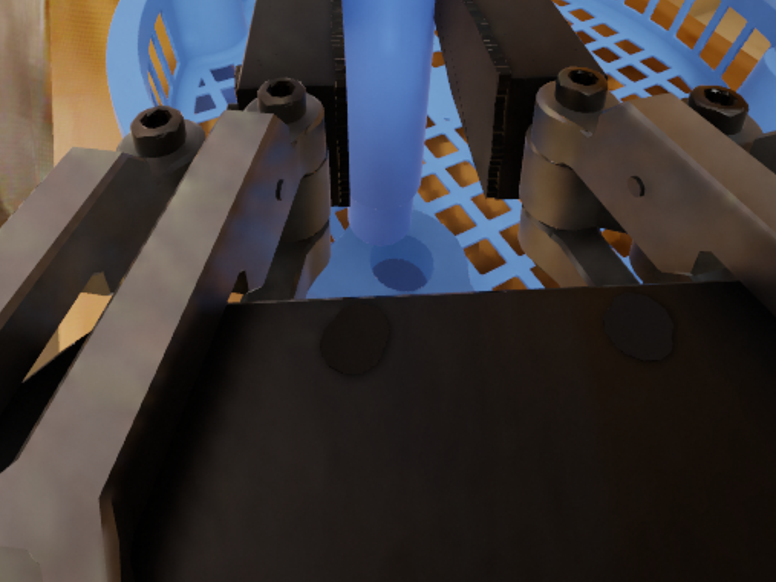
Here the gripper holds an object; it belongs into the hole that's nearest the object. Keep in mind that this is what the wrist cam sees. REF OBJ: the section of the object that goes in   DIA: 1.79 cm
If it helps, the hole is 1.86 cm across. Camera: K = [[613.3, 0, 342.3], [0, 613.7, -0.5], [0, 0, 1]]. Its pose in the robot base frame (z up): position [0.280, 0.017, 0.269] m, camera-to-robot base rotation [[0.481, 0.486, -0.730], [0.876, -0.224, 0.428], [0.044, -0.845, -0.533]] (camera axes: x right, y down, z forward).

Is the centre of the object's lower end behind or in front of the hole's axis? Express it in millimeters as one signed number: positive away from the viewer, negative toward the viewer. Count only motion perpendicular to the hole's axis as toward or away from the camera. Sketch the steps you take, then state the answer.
Leading end at (379, 218), hole at (401, 261)
Gap along the axis ≈ 14.7 mm
Pushed straight in, it lands at (376, 251)
Its miss has a component of 5.2 px away from the viewer
Scale that way ≈ 2.97 px/mm
Offset = 5.2 / 2.97 = 1.8 mm
Answer: 1.8
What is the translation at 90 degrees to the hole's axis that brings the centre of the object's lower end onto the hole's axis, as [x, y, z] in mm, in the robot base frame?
[6.3, 4.9, 0.0]
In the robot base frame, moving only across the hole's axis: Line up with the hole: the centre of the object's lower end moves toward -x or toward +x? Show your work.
Move to the right ≈ 7.8 mm, along [0.63, 0.78, 0.00]
Move away from the viewer ≈ -1.8 mm, along [-0.78, 0.63, 0.00]
x: 7.8 × 0.63 + -1.8 × -0.78 = 6.3 mm
Answer: +x
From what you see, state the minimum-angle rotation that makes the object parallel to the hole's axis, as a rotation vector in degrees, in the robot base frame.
[-6, -3, 0]
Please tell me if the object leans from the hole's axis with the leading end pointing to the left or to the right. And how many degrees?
3° right
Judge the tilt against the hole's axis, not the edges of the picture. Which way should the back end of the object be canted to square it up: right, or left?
It should be canted right.
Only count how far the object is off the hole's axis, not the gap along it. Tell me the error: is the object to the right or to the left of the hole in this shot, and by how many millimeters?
To the left, 7.8 millimeters
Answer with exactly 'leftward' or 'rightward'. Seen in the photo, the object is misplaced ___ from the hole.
leftward
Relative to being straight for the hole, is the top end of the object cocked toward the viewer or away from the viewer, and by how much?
Toward the viewer, 6°
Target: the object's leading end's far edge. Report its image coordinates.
(383, 191)
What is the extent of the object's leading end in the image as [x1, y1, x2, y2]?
[348, 191, 411, 247]
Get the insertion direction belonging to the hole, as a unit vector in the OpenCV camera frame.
[-0.04, 0.84, 0.53]
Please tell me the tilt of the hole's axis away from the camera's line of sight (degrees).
35
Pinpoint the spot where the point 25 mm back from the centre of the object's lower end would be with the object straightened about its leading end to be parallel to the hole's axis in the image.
(387, 156)
